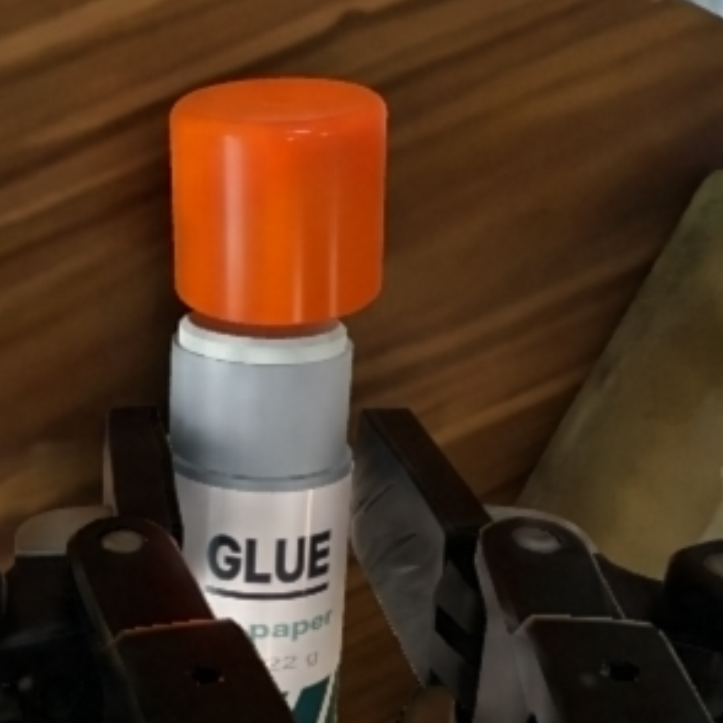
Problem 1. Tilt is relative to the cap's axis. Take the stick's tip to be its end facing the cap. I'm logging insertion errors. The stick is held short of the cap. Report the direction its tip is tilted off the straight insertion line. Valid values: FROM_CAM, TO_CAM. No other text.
FROM_CAM
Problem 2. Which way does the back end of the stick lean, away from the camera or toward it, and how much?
Toward the camera, 9 degrees.
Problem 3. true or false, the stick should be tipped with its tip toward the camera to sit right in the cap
true
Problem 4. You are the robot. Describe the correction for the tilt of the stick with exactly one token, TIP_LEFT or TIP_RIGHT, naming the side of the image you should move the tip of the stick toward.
TIP_LEFT
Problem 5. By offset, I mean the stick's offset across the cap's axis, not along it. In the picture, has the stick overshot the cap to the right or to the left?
It has overshot to the left.
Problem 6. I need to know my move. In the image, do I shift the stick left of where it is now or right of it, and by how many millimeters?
Right of it, 2.1 mm
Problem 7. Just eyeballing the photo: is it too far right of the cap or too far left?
It's too far left.
